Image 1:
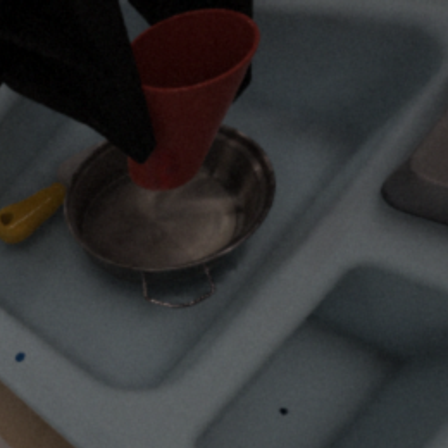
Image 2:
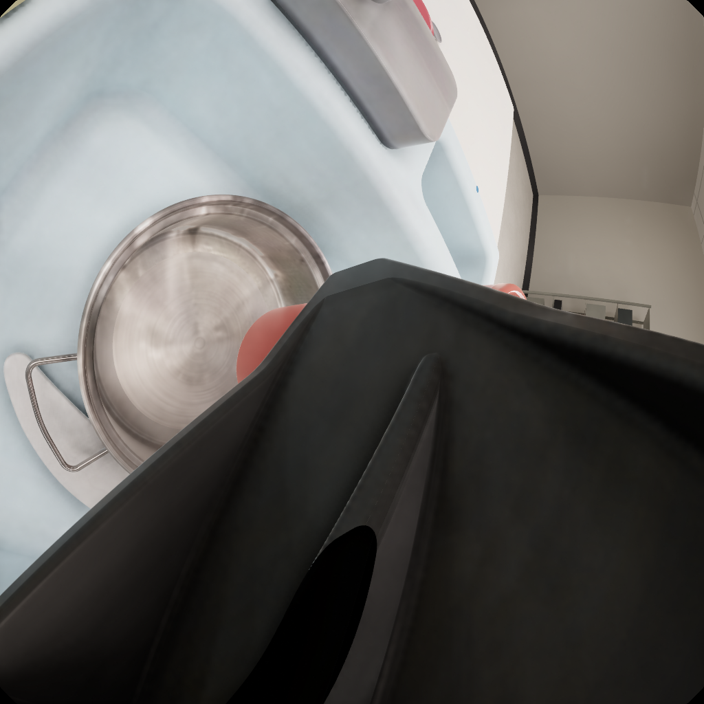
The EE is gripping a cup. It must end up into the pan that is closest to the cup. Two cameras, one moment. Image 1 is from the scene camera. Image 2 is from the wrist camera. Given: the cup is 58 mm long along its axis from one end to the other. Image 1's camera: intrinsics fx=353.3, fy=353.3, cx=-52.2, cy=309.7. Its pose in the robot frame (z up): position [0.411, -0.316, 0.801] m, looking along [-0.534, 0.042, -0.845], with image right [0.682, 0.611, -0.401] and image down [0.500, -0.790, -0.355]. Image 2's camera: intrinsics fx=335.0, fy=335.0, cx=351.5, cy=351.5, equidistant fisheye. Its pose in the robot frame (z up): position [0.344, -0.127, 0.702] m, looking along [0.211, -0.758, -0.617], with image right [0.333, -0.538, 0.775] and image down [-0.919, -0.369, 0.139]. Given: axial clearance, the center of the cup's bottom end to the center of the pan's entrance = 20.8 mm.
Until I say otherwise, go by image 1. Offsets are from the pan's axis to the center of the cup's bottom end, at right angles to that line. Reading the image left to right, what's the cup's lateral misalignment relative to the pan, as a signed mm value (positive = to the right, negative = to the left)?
+1 mm
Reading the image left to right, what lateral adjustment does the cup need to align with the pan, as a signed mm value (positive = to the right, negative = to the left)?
-1 mm
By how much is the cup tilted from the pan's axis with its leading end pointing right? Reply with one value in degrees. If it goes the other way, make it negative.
-1
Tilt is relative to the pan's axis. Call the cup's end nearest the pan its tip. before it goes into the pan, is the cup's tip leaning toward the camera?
yes
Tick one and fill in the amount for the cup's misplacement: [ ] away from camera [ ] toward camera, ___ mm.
Toward camera, 2 mm
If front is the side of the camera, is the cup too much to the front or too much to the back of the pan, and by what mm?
Too much to the front, 2 mm.
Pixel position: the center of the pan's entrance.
x=157, y=190
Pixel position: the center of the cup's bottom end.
x=163, y=166
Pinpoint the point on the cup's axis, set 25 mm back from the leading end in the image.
x=171, y=125
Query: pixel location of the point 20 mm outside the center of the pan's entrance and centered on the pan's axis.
x=161, y=165
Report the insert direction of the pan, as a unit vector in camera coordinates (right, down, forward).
[0.40, 0.35, 0.84]
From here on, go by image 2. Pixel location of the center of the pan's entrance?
x=239, y=356
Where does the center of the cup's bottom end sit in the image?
x=285, y=364
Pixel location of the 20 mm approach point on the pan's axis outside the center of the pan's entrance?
x=278, y=367
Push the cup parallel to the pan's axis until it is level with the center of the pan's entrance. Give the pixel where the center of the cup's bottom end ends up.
x=243, y=353
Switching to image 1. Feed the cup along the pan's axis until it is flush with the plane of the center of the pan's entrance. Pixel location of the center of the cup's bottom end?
x=158, y=193
